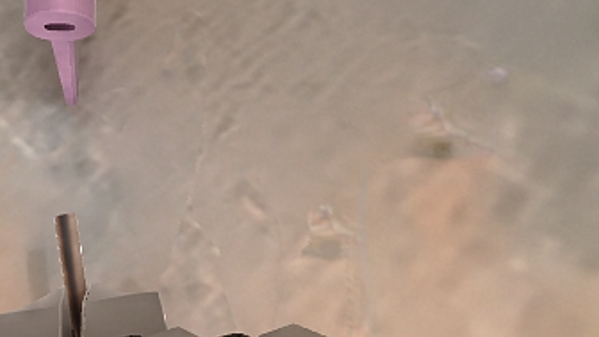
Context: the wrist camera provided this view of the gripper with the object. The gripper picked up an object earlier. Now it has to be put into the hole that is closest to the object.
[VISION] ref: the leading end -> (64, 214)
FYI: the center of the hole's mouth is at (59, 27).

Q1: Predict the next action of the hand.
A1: Tilt the object's back end 10 degrees left, pivoting on its leading end. Shift the object 1.9 mm left and 7.8 mm towards the camera. Then guide it straight in.
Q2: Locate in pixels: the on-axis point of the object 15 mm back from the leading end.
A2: (76, 286)
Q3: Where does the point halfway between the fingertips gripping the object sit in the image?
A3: (76, 290)
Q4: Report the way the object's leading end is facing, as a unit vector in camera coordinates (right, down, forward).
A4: [-0.16, -0.97, 0.20]
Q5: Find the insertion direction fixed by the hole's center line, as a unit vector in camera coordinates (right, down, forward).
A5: [0.02, -0.98, 0.18]
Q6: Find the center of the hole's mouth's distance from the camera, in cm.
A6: 19.2 cm
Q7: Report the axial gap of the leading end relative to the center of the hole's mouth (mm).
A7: 37.0
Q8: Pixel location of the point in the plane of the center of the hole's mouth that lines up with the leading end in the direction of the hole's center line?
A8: (68, 42)
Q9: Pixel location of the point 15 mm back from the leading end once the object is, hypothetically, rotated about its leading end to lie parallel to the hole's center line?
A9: (63, 287)
